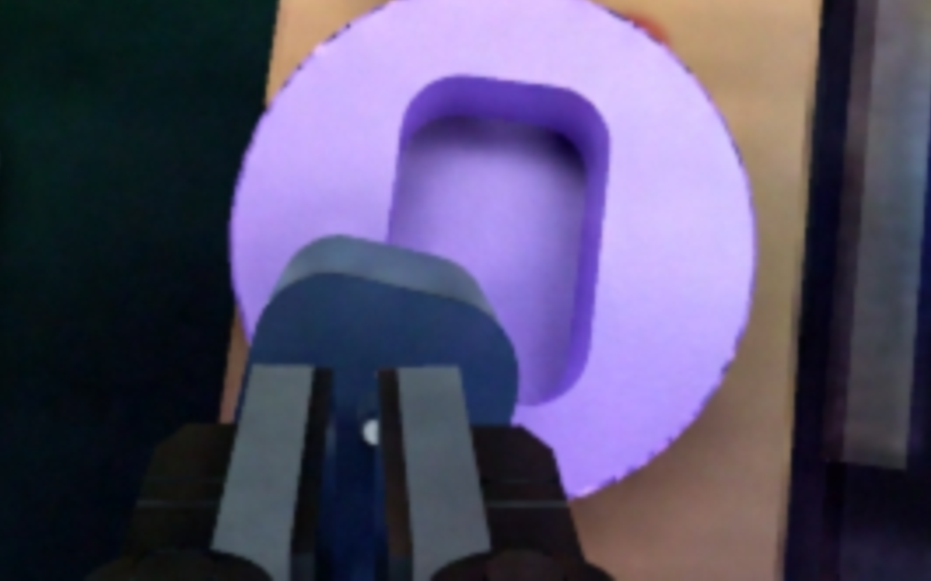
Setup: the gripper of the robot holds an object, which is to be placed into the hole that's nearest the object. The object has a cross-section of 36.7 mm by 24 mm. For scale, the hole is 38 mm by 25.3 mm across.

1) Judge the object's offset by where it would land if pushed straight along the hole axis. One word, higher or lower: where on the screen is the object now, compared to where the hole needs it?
lower

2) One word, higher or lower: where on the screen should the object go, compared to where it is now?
higher

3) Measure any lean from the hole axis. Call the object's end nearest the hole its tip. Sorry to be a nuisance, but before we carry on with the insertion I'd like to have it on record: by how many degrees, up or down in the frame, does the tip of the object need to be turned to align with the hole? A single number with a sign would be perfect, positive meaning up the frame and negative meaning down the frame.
-9.8°

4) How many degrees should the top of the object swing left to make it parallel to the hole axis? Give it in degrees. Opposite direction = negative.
0.9

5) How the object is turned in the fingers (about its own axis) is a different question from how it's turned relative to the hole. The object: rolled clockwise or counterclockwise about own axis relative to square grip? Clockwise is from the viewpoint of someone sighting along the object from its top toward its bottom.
clockwise

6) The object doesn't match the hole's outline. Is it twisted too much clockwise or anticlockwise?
clockwise

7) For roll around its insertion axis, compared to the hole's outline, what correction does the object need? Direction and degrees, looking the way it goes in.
Counterclockwise 5.8°

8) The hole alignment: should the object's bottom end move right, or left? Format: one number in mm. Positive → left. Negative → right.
-16

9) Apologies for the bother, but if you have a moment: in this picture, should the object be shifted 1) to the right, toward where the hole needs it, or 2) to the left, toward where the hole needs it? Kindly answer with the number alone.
1
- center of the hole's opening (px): (494, 237)
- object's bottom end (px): (359, 403)
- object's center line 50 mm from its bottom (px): (355, 497)
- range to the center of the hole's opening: 22.4 cm
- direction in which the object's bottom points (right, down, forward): [-0.03, 0.04, 1.00]
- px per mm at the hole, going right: 8.4

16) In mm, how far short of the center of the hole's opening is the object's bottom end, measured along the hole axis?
Unclear from nearly end-on: roughly 0 to 16 mm. A side view would settle it.
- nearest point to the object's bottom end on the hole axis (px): (496, 232)
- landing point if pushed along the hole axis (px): (360, 404)
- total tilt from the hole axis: 9.8 deg
